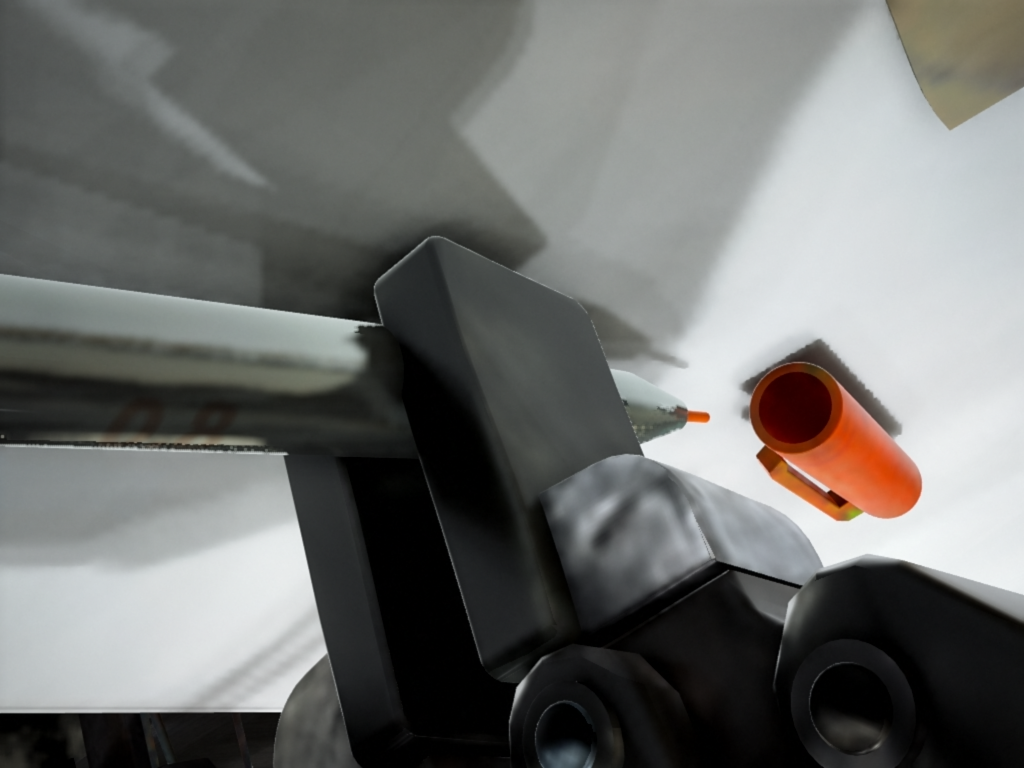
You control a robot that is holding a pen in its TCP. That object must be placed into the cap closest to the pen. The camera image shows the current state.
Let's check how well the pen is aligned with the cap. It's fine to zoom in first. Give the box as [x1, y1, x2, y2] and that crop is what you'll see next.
[570, 280, 870, 580]
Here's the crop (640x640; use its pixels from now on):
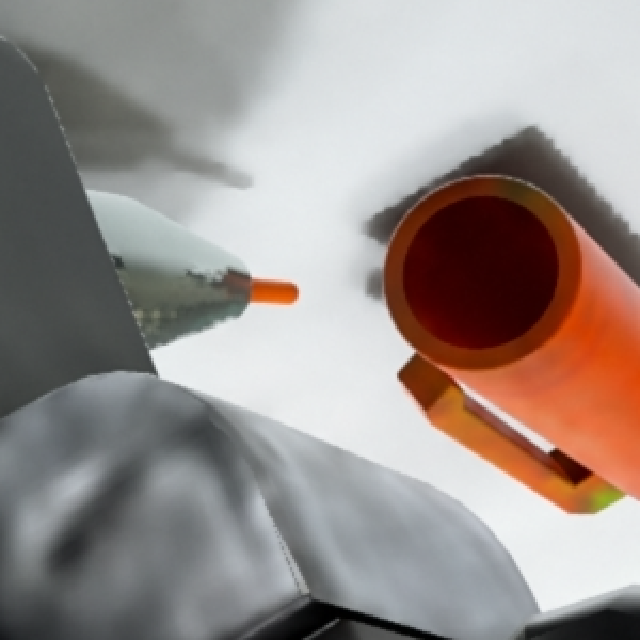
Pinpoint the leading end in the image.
(288, 293)
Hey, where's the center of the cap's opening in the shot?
(479, 272)
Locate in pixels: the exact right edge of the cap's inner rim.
(558, 262)
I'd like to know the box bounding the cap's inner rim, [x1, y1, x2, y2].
[402, 196, 558, 349]
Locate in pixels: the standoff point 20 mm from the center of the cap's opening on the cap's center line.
(381, 189)
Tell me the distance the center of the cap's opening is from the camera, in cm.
16.2 cm
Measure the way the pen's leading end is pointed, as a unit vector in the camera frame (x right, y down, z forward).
[0.59, 0.06, 0.80]
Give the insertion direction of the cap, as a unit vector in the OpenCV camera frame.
[0.47, 0.24, 0.85]
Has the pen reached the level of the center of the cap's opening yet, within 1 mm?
no
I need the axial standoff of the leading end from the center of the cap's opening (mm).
14.9 mm
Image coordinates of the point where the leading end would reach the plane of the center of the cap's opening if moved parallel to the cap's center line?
(367, 345)
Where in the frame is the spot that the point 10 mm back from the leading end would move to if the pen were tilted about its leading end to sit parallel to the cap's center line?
(226, 252)
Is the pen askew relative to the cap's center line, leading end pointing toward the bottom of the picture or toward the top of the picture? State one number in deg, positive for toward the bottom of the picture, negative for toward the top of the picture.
-9
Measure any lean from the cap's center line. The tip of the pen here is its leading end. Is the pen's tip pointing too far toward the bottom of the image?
No
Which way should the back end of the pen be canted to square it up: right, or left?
It should be canted right.
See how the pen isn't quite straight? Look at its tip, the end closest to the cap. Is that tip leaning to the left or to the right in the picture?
Right
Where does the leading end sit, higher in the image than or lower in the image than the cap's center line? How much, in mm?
lower, 3.8 mm
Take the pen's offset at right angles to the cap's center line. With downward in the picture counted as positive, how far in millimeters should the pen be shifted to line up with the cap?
-3.8 mm
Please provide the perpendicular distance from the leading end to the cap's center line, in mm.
8.2 mm
